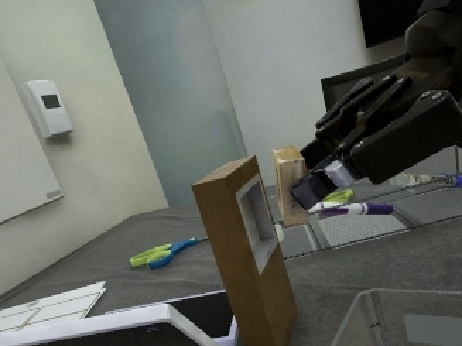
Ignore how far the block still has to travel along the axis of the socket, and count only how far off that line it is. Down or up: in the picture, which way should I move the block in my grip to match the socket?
down

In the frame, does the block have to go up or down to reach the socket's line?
It has to go down in the frame.

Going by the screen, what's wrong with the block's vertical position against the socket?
It's high

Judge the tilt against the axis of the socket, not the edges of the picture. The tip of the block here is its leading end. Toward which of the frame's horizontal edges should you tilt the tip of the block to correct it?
Toward the bottom edge

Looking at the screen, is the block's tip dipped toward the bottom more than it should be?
No

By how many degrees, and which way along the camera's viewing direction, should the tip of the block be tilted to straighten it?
20.0° away from the camera

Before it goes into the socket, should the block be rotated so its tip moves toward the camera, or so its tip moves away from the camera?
It should be rotated so its tip moves away from the camera.

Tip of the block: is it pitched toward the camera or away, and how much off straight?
Toward, 20.0°
